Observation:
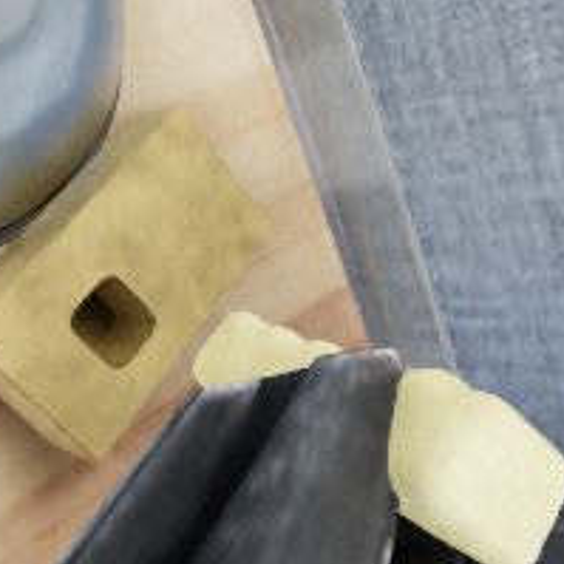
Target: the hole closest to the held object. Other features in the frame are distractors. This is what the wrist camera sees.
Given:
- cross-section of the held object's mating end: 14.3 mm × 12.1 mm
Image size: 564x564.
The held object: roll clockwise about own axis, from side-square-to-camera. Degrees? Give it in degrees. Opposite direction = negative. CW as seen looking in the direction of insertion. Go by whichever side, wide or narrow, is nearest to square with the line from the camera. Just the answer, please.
11

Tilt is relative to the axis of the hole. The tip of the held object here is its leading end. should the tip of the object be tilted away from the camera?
no

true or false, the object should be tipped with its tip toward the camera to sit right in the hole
true

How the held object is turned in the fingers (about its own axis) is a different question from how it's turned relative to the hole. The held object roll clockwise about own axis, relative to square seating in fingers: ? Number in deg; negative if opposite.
-3

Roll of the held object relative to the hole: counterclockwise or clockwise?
counterclockwise

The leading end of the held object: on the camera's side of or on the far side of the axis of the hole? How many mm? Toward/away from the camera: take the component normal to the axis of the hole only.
2 mm to the far side

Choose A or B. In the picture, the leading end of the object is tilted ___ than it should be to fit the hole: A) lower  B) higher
B

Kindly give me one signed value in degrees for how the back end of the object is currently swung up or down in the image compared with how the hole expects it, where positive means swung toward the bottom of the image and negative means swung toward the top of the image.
+6°
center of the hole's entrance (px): (114, 322)
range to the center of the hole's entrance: 14.4 cm
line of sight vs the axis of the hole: 28°
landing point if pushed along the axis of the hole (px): (119, 342)
